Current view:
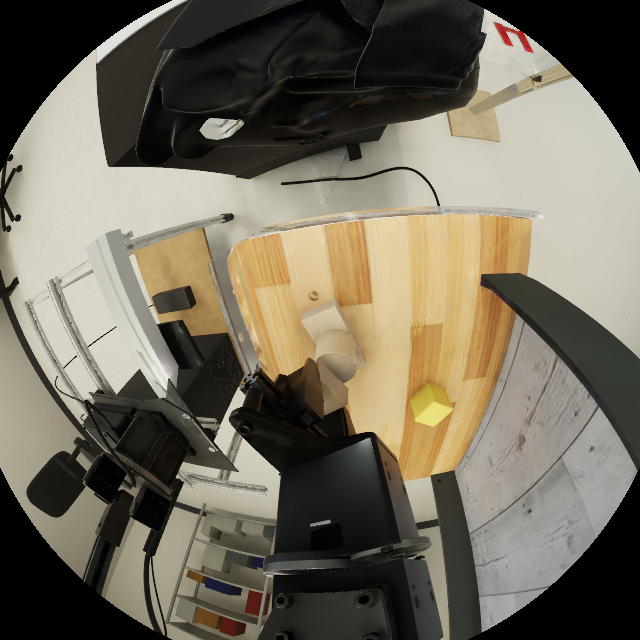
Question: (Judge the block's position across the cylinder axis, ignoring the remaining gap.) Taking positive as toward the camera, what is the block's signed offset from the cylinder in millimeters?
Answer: -5.9 mm
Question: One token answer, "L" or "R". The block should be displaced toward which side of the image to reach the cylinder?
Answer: R
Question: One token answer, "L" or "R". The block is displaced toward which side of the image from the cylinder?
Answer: L
